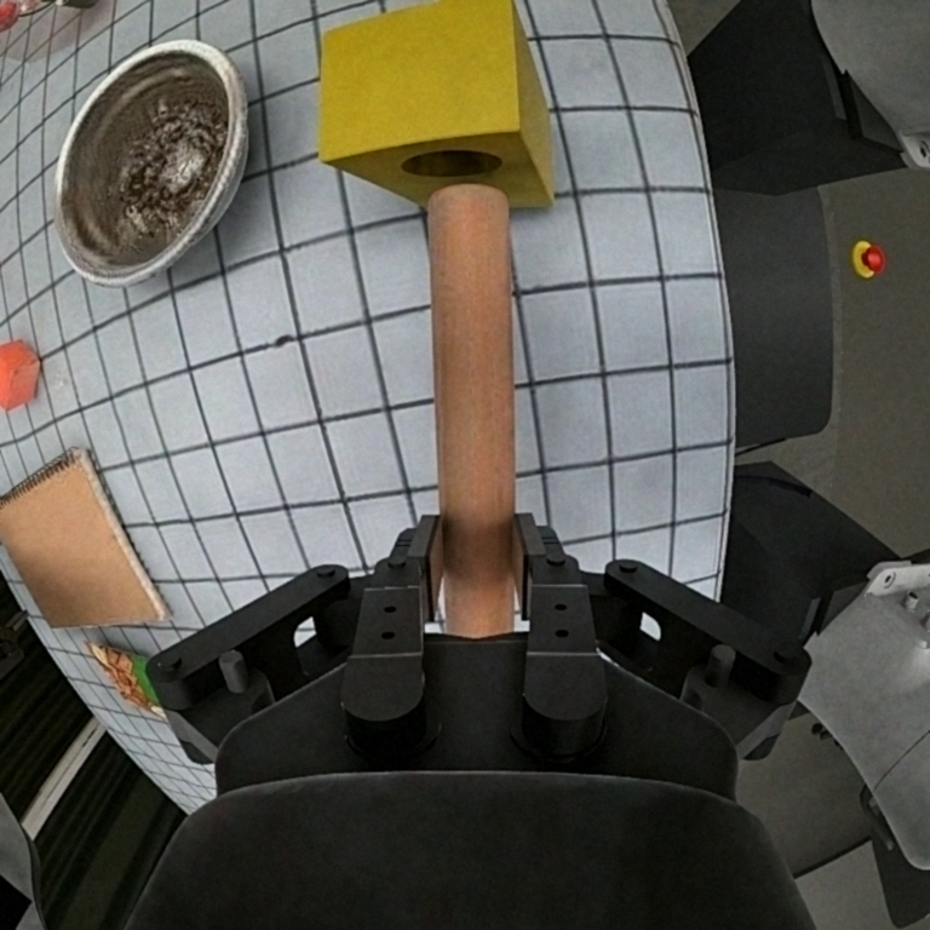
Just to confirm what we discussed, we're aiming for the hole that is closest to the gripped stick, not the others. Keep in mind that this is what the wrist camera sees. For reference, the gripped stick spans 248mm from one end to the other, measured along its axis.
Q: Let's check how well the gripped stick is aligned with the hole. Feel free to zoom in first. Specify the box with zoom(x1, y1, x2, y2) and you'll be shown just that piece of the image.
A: zoom(250, 120, 690, 560)
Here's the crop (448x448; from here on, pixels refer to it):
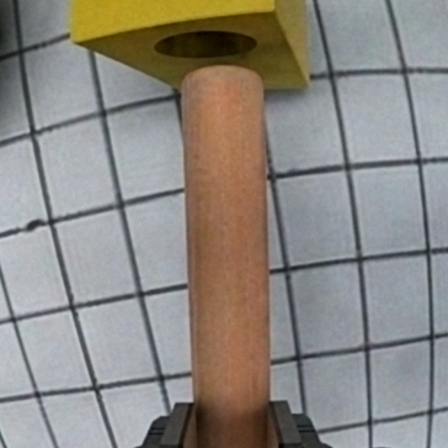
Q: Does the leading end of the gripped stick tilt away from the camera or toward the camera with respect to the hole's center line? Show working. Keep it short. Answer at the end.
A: If it were straight, the gripped stick would be seen about 76° from end-on
It's seen about 68° from end-on
Its rear end leans 76 - 68 = 8° toward the camera, so its leading end points away from the camera
Answer: Away
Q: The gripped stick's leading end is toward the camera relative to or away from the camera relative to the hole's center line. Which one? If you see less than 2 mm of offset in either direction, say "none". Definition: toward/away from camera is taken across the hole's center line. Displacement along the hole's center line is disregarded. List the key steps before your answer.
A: Leading end at [221, 75], hole at [205, 45]
Gap along the axis ≈ 8.1 mm
Pushed straight in, it lands at [220, 53]
Its miss has a component of 8.7 px away from the camera
Scale that way ≈ 0.82 px/mm
Offset = 8.7 / 0.82 = 10.6 mm
Answer: Away
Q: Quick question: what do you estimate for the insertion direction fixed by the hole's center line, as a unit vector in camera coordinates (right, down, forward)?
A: [-0.03, -0.94, -0.35]
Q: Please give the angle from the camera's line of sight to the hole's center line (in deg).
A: 73°
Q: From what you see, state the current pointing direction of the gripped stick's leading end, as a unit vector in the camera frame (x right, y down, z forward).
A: [-0.03, -0.98, -0.22]
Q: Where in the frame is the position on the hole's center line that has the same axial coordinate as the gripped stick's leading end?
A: [206, 68]
